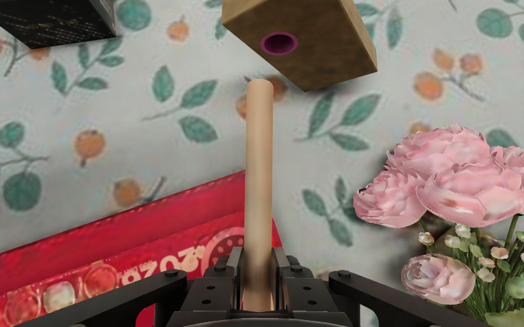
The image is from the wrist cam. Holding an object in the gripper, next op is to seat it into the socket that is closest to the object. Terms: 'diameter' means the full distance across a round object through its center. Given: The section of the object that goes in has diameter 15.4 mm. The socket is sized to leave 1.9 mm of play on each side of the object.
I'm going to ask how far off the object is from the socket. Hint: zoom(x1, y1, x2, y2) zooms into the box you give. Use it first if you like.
zoom(150, 0, 350, 200)
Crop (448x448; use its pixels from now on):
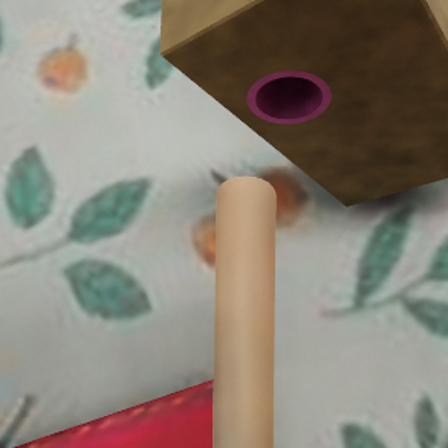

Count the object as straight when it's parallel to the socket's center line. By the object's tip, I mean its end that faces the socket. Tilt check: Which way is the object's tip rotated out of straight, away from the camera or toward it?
The tip is rotated 7° toward the camera.

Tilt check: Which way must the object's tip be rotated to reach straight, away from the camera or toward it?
The tip must be rotated 7° away from the camera.

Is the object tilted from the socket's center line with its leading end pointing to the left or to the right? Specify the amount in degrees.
1 degree right

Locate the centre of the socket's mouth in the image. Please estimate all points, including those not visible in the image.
(288, 99)

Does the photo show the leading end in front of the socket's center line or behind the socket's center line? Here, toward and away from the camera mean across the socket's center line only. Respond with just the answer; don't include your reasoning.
In front

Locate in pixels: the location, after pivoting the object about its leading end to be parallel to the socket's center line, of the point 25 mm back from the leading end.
(246, 271)

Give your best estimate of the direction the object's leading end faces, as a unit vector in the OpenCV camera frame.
[0.01, -1.00, 0.06]

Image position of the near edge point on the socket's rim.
(290, 76)

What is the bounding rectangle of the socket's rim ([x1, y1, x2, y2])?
[255, 76, 322, 119]

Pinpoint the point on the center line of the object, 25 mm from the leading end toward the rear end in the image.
(245, 275)

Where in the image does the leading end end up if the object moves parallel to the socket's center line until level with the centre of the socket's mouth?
(247, 75)

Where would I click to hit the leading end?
(246, 180)
